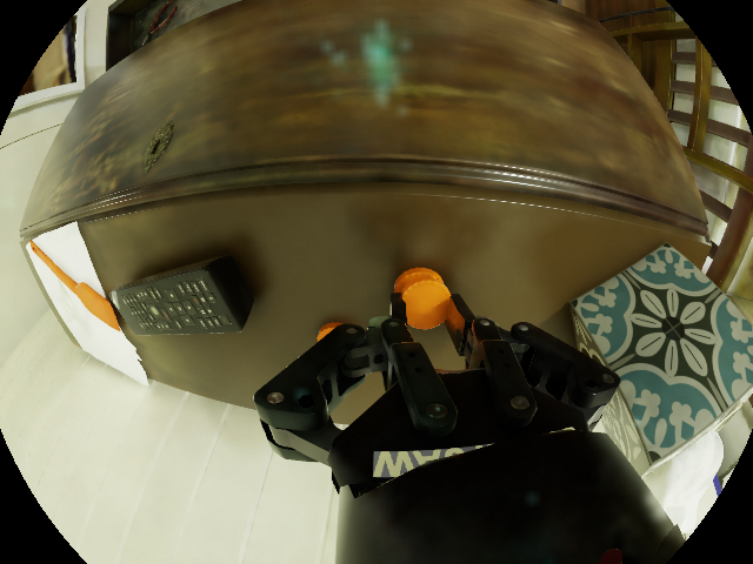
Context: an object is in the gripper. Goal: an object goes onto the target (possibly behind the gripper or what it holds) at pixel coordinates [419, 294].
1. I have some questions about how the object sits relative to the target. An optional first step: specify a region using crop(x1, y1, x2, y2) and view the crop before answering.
crop(360, 240, 480, 360)
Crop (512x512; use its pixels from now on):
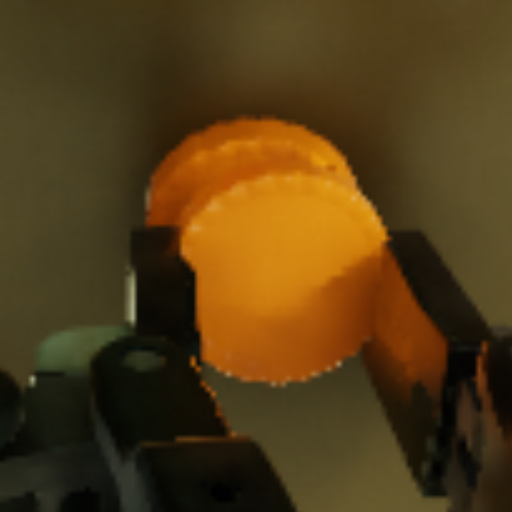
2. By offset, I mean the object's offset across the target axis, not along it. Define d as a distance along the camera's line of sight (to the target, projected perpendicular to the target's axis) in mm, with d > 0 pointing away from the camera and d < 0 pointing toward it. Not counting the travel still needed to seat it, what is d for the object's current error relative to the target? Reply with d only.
1.7
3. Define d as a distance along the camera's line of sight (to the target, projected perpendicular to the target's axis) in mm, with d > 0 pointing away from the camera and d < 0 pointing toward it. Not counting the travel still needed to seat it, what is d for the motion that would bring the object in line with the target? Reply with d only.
-1.7
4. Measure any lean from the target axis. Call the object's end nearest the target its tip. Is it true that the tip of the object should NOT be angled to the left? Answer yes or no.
yes
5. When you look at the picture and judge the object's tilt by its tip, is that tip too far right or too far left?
The tip is too far left.
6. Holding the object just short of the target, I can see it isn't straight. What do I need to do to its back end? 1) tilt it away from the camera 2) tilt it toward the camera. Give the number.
1
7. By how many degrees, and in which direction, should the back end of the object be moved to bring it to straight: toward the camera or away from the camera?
14°, away from the camera
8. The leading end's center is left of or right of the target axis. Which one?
right
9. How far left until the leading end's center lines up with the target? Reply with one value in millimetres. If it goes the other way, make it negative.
2.8
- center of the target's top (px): (254, 234)
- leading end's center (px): (275, 264)
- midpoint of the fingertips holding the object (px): (273, 292)
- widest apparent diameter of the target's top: 217 px
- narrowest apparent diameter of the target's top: 175 px
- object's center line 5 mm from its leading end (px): (280, 278)
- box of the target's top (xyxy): [147, 141, 363, 317]
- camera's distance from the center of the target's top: 17.4 cm
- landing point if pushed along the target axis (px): (273, 242)
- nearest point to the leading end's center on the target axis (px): (255, 256)
